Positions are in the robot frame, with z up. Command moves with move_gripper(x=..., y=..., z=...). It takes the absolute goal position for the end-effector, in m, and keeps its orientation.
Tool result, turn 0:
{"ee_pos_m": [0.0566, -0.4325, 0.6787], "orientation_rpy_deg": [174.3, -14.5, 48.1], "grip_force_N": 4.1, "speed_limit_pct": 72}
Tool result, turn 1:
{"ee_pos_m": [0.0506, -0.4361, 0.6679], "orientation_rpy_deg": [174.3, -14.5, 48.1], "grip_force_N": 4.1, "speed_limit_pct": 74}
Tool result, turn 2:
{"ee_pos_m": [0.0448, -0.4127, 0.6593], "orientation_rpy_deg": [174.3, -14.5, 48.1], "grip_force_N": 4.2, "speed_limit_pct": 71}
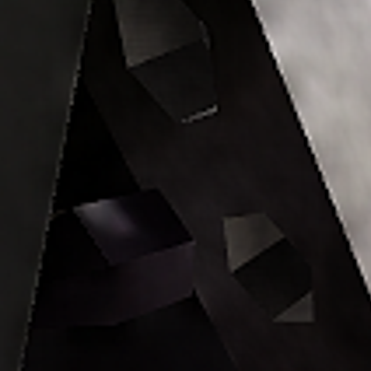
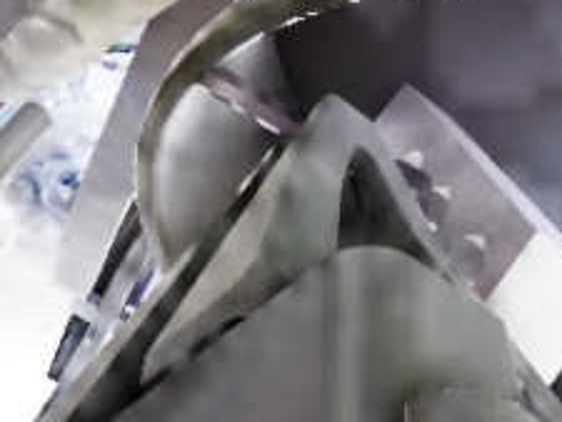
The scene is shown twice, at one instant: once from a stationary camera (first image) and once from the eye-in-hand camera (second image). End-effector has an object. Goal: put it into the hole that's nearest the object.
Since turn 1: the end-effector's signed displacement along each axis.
[-0.0058, 0.0234, -0.0086]
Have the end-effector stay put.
move_gripper(x=0.0448, y=-0.4127, z=0.6593)
